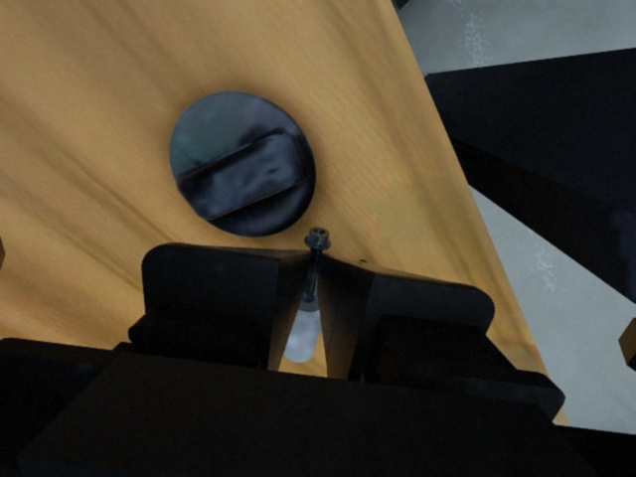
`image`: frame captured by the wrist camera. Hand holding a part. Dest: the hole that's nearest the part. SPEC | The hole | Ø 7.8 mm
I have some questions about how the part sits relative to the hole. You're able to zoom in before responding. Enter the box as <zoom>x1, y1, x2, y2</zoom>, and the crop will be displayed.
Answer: <zoom>280, 230, 380, 330</zoom>
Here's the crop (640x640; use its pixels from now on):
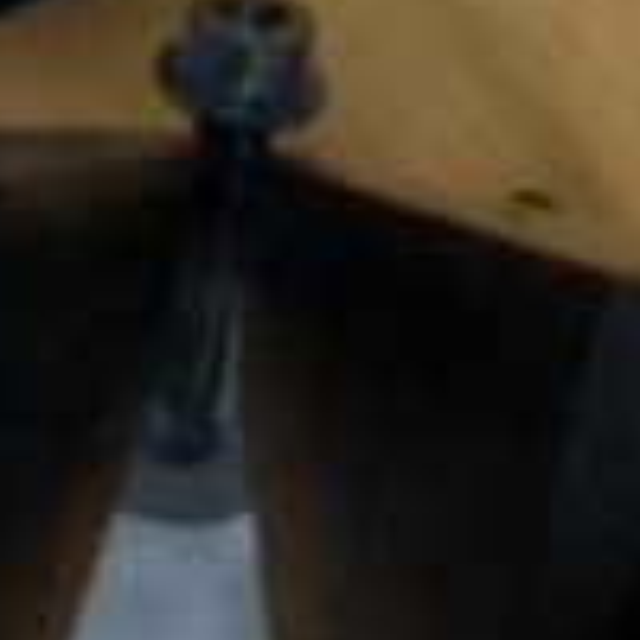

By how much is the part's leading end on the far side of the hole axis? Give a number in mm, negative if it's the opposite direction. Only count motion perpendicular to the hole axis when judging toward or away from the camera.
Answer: 1.9

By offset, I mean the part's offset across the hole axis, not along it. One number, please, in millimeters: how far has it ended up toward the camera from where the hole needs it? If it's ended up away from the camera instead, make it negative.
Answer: -1.9 mm

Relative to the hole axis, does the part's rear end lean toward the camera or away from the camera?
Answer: Away

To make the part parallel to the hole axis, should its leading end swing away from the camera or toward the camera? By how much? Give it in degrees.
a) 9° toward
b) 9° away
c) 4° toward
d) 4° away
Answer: d
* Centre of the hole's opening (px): (176, 432)
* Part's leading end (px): (187, 394)
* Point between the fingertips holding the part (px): (230, 189)
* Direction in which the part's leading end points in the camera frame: [-0.15, 0.87, 0.47]
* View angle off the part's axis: 50°
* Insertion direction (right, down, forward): [-0.15, 0.84, 0.53]
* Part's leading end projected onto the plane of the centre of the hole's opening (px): (183, 416)
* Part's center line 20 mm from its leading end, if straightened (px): (222, 207)
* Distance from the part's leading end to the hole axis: 1.9 mm
